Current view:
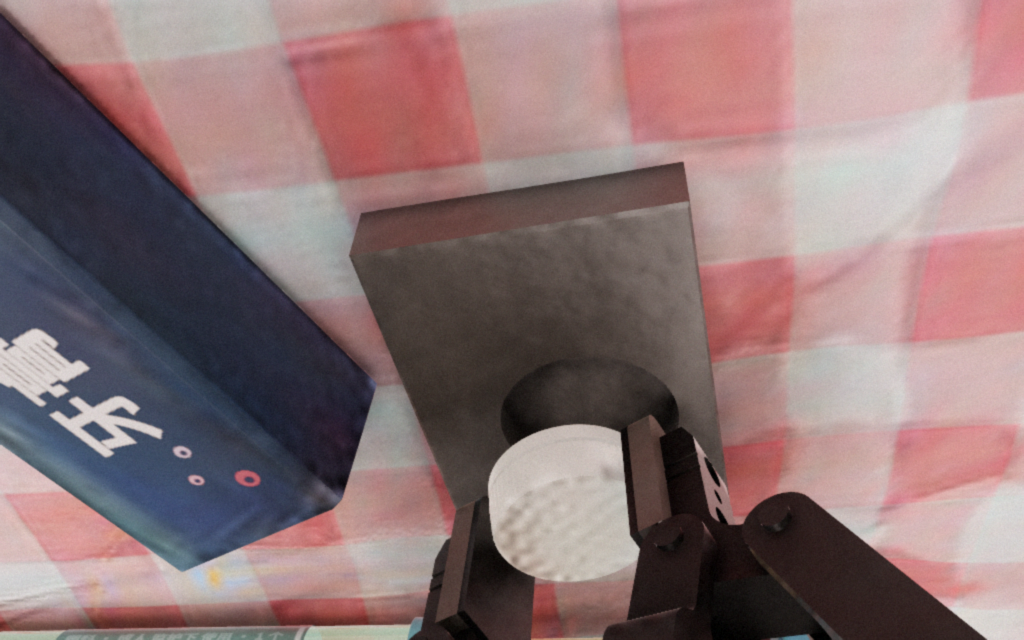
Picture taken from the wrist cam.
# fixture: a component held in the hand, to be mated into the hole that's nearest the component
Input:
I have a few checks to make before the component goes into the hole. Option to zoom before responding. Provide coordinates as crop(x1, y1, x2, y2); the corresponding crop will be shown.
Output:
crop(370, 260, 750, 640)
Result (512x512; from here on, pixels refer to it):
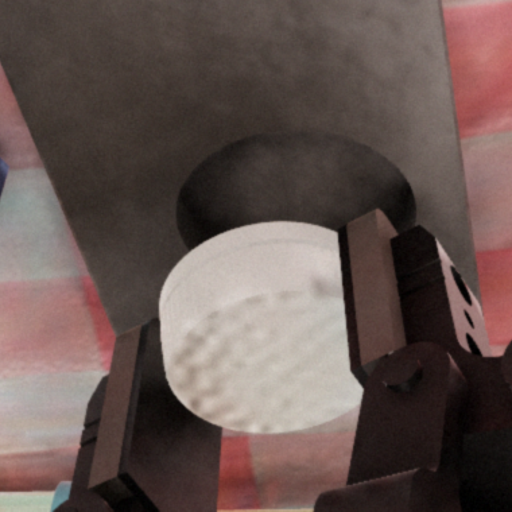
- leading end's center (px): (269, 300)
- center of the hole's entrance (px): (295, 217)
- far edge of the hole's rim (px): (295, 295)
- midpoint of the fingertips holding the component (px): (278, 336)
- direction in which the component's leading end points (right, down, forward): [-0.07, -0.62, 0.78]
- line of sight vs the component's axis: 48°
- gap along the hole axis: 14.7 mm
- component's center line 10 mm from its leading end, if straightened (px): (269, 350)
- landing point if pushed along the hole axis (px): (270, 232)

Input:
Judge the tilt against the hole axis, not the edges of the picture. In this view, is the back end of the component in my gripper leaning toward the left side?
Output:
No

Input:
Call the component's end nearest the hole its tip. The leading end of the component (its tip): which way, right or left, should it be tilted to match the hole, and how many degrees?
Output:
Right, 7°

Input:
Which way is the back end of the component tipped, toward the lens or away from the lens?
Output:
Toward the lens

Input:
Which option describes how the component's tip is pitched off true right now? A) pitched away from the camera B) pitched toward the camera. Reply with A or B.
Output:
A

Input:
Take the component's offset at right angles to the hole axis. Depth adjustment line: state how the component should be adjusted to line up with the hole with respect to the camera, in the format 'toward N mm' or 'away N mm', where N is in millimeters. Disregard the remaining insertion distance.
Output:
toward 3.7 mm

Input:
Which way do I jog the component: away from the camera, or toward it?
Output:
toward

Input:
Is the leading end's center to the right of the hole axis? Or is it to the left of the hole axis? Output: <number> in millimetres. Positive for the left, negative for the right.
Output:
4.2

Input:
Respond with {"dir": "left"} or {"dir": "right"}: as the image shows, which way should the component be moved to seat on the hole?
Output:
{"dir": "right"}
